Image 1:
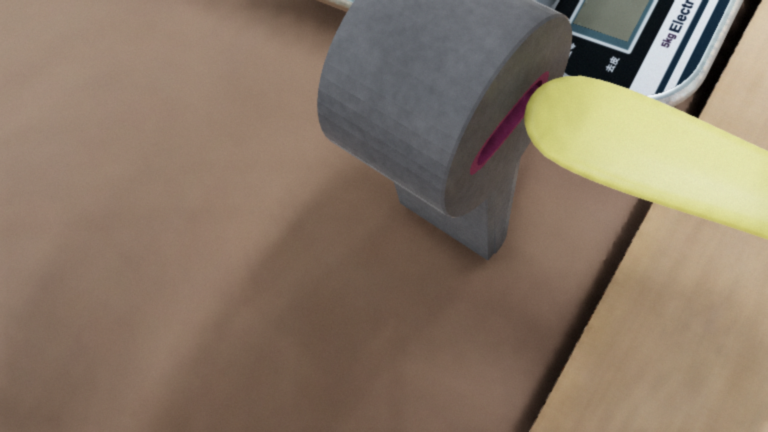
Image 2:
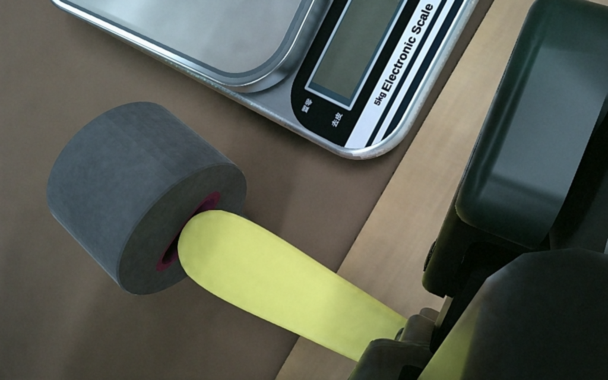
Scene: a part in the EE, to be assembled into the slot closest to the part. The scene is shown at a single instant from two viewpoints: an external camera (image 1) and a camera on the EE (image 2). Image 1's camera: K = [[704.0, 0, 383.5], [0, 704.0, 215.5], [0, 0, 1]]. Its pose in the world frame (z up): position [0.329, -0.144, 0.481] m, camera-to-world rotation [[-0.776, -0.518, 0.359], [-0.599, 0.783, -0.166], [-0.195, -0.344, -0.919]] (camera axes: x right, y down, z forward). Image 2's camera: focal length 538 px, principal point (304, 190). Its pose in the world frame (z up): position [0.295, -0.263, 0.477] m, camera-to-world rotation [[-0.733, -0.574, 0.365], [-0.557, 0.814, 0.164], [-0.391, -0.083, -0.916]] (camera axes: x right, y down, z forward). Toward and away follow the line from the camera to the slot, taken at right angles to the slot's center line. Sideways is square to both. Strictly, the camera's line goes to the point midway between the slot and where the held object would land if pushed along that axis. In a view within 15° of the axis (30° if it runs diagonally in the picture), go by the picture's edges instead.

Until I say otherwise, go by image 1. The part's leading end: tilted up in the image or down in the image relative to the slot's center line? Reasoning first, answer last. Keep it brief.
Leading end at (528, 101)
50 mm back along its center line: (761, 194)
If it were straight, that would be at (752, 222)
The difference has a component of 30.7 px up in the image
At about 5.33 px/mm, that's 30.7 / 5.33 = 5.8 mm
Its rear end leans asin(5.8 / 50) = 7° that way, so its leading end points down in the image
Final answer: down
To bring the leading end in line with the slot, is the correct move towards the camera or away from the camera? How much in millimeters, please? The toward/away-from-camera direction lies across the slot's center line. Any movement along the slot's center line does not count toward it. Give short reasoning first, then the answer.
Image 1: leading end at (528, 101), slot at (510, 122)
Image 2: leading end at (183, 230), slot at (188, 231)
Let g be the gap along the axis, d the offset away from image 1's camera, and s the offset downward in image 1
s ≈ -5.9 mm
In image 1 it looks 1.1 mm out along the axis: 0.96 g + 0.28 d + 0.01 s = 1.1
In image 2 it looks 0.7 mm across the axis (down is positive): -0.72 d + 0.69 s = 0.7
Solving: g = 3.1 mm, d = -6.6 mm
Final answer: 6.6 mm away
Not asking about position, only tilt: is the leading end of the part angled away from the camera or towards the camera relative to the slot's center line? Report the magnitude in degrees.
11° towards
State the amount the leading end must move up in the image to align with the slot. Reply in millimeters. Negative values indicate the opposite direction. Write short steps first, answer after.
Leading end at (528, 101), slot at (510, 122)
Gap along the axis ≈ 3.1 mm
Pushed straight in, it lands at (516, 94)
Its miss has a component of 27.1 px up in the image
Scale that way ≈ 4.62 px/mm
Offset = 27.1 / 4.62 = 5.9 mm
Final answer: -5.9
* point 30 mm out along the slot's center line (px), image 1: (629, 189)
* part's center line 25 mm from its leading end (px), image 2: (253, 269)
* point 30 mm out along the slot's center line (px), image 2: (255, 293)
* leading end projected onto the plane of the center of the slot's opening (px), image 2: (176, 224)
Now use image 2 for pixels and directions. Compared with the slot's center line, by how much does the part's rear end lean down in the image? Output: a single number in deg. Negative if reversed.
-12
